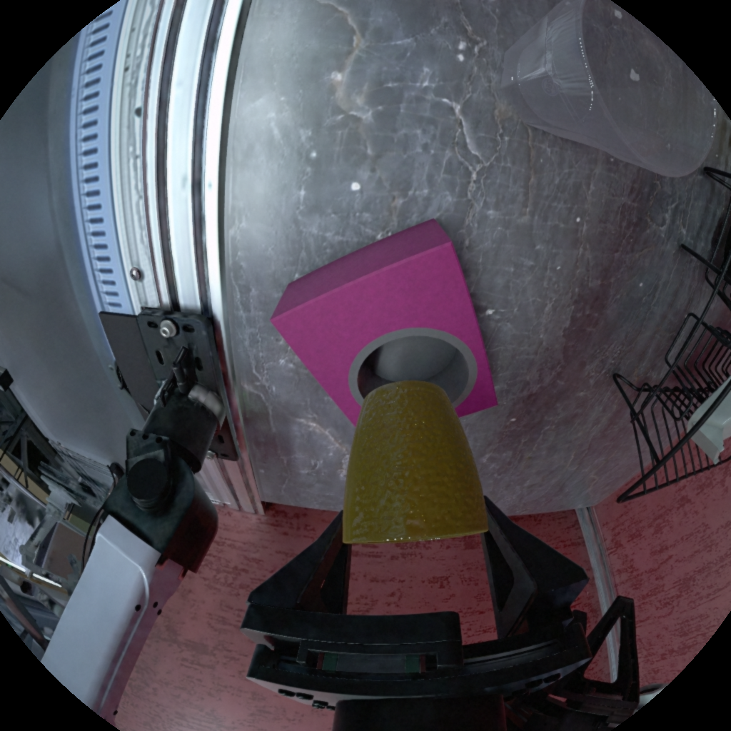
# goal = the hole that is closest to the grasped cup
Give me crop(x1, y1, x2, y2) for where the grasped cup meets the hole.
crop(260, 300, 550, 590)
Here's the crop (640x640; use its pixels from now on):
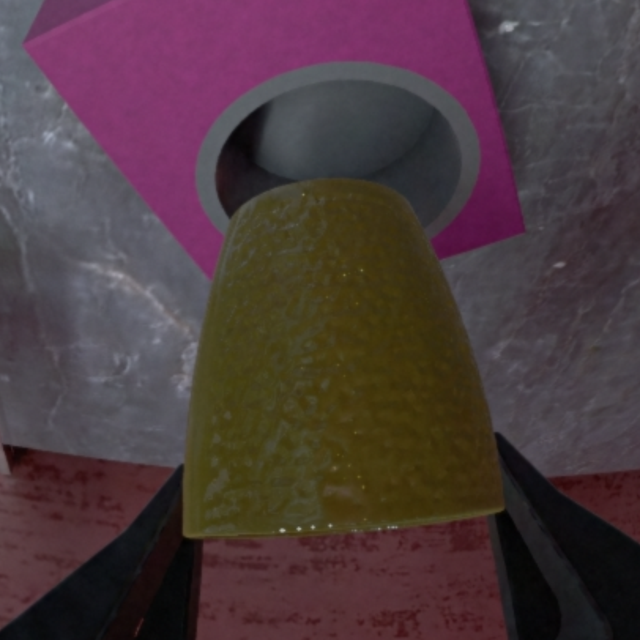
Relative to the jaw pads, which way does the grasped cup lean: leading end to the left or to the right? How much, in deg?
0°
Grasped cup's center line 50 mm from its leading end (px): [336, 409]
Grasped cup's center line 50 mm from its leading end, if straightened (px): [334, 391]
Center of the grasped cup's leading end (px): [320, 224]
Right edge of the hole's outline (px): [461, 166]
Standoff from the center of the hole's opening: 14.9 mm
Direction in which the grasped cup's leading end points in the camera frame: [-0.02, -0.82, 0.57]
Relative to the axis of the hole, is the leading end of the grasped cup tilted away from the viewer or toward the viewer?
Toward
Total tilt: 15°
